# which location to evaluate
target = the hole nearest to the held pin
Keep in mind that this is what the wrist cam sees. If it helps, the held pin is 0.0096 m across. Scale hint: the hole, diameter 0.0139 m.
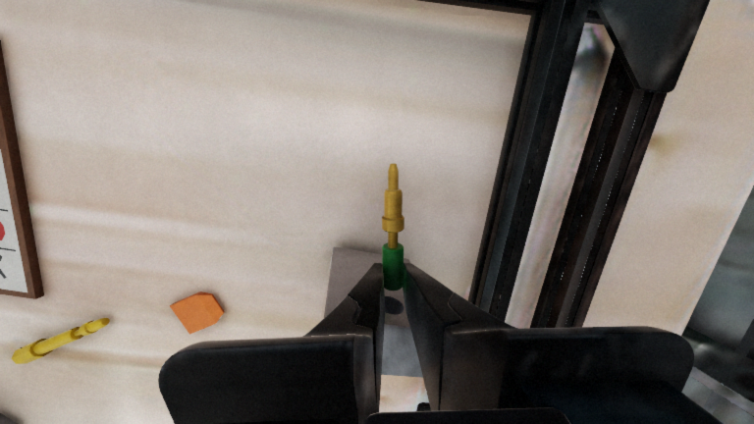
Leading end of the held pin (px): [392, 285]
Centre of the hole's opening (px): [390, 304]
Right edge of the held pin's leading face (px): [403, 286]
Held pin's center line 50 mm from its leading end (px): [393, 178]
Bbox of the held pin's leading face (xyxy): [382, 279, 403, 291]
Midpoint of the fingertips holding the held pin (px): [392, 275]
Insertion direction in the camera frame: [-0.23, 0.95, 0.22]
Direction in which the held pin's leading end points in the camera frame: [0.02, 0.96, 0.28]
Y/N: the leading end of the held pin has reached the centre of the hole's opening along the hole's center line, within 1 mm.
No
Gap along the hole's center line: 11.7 mm
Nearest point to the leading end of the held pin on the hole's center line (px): [396, 283]
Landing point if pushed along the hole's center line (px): [386, 306]
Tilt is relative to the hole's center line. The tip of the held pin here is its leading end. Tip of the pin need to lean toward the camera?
Yes
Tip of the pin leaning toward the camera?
No
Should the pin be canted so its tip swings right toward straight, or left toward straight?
Left
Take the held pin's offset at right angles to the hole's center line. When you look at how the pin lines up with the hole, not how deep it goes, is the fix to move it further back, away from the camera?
Yes
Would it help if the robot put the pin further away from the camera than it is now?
Yes
